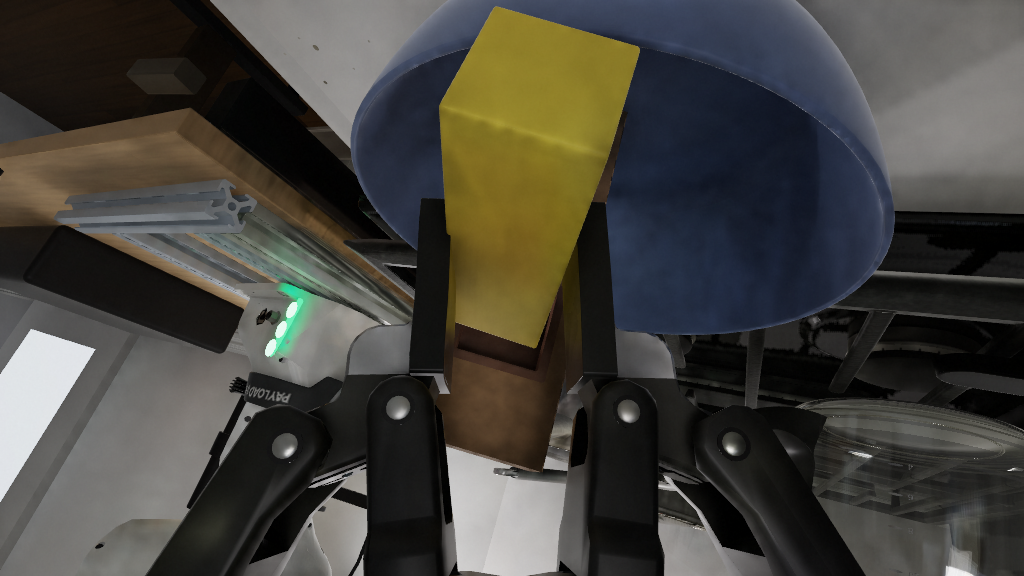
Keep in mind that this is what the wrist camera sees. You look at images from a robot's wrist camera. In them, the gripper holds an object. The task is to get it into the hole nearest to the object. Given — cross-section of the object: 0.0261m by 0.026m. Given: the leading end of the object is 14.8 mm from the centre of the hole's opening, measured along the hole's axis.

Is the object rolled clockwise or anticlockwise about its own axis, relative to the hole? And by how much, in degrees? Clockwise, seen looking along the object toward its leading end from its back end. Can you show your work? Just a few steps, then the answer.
Across its leading end, its midline runs from (466, 284) to (547, 311)
Matched to the hole, that would run from (465, 286) to (548, 309)
So it's rolled about 3° clockwise
So: Clockwise, 3°
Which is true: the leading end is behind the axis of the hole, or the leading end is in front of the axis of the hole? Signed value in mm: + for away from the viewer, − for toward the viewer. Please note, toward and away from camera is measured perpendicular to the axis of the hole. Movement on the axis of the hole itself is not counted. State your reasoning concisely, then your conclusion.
Leading end at (507, 297), hole at (507, 319)
Gap along the axis ≈ 14.8 mm
Pushed straight in, it lands at (503, 312)
Its miss has a component of 6.2 px away from the viewer
Scale that way ≈ 2.89 px/mm
Offset = 6.2 / 2.89 = 2.1 mm
So: 2.1
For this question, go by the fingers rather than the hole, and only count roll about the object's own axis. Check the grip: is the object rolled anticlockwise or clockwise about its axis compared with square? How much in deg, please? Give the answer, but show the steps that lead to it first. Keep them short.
Across its leading end, its midline runs from (466, 284) to (547, 311)
Square in the fingers, that would run from (463, 296) to (549, 299)
So it's rolled about 18° clockwise
So: Clockwise, 18°
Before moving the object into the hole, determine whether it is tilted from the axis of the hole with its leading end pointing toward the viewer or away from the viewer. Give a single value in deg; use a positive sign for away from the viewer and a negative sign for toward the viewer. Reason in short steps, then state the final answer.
Leading end at (507, 297)
50 mm back along its center line: (525, 194)
If it were straight, that would be at (525, 219)
The difference has a component of 24.4 px away from the viewer
At about 4.18 px/mm, that's 24.4 / 4.18 = 5.8 mm
Its back end leans asin(5.8 / 50) = 7° that way, so its leading end points toward the viewer
So: -7
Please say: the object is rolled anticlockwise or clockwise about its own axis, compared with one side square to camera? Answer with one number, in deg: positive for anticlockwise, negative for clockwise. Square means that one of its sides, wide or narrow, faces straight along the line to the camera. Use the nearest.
-9
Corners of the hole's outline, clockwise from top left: (479, 270), (557, 293), (537, 371), (454, 347)
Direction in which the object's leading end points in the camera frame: [-0.09, 0.45, 0.89]
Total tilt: 7°
